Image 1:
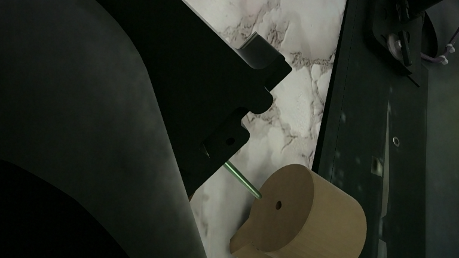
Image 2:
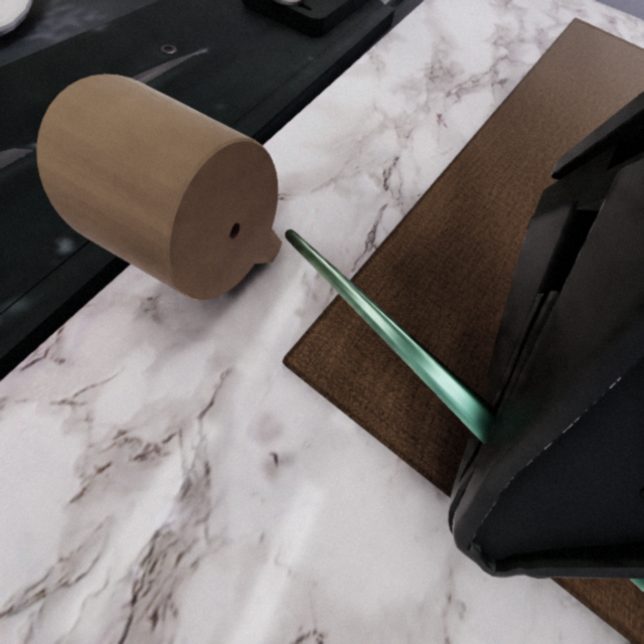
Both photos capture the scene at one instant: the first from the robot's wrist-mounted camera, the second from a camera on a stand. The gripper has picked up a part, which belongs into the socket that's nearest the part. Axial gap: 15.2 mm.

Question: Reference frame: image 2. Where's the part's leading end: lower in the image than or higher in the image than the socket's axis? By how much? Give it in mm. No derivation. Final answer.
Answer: higher, 7 mm
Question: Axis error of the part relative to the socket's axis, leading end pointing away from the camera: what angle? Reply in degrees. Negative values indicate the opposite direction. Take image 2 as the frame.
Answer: 6
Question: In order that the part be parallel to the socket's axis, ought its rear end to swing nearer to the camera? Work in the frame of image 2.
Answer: no
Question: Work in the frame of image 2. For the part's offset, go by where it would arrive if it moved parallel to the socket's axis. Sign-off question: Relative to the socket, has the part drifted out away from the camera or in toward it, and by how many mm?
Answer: In toward the camera, 3 mm
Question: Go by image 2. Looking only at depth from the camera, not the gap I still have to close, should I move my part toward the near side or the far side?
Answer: Toward the far side.
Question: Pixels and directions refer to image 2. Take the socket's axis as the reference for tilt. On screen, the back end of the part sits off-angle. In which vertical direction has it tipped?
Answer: Down
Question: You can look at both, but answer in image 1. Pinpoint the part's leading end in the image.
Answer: [261, 198]
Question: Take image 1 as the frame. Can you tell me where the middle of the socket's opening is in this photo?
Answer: [278, 205]
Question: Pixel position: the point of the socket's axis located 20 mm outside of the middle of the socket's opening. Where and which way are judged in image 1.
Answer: [247, 187]
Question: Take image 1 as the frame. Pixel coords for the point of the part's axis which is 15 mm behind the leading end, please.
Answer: [237, 176]
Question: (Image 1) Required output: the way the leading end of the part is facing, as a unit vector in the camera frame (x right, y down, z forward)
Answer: [0.71, 0.68, 0.18]
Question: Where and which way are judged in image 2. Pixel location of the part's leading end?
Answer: [286, 231]
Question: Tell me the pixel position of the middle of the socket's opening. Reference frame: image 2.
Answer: [235, 231]
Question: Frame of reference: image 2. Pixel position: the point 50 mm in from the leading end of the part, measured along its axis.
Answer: [428, 366]
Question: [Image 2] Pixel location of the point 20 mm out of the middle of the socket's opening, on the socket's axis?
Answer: [294, 263]
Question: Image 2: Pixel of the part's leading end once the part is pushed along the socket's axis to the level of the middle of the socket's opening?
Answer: [239, 206]
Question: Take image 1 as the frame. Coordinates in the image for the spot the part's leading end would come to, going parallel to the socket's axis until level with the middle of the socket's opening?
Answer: [285, 211]
